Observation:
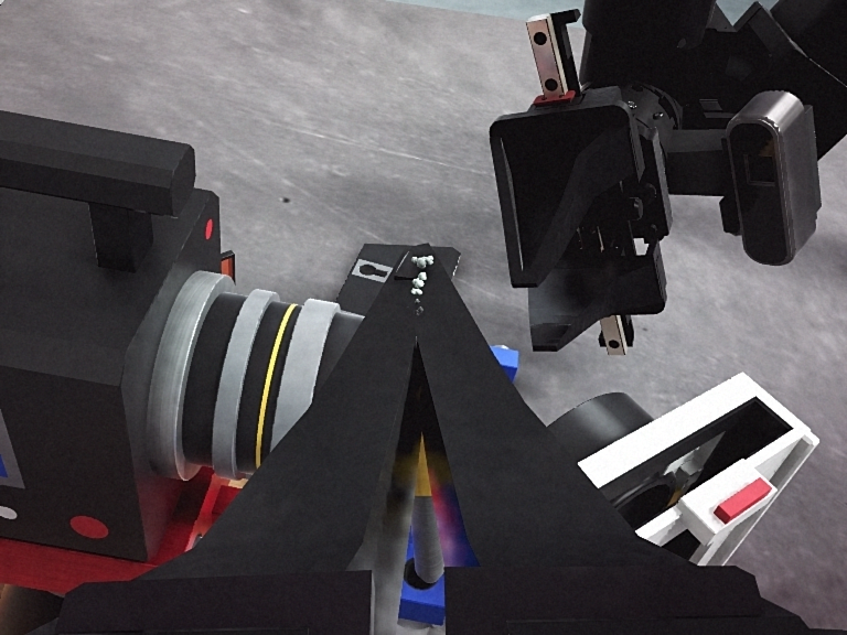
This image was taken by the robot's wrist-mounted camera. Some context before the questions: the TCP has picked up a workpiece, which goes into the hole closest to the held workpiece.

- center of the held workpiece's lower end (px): (430, 575)
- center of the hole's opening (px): (420, 573)
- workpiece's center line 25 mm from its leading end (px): (427, 526)
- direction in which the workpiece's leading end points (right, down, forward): [0.03, 0.65, 0.76]
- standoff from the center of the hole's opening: 12.0 mm
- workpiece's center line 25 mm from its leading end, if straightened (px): (446, 515)
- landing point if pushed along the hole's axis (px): (423, 600)
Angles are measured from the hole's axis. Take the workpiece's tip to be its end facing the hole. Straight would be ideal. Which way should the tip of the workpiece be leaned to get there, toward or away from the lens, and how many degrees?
Toward the lens, 9°
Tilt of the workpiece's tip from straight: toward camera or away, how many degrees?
Away, 9°
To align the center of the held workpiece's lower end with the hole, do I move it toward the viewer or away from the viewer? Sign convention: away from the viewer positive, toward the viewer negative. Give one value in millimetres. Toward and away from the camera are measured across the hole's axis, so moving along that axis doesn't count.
+7.0
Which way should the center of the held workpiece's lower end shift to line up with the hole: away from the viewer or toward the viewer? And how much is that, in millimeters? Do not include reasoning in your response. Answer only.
7.0 mm away
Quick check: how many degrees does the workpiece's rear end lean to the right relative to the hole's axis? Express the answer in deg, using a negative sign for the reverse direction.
-8
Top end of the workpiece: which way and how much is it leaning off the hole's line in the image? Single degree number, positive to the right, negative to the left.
-8°
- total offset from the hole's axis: 7.4 mm
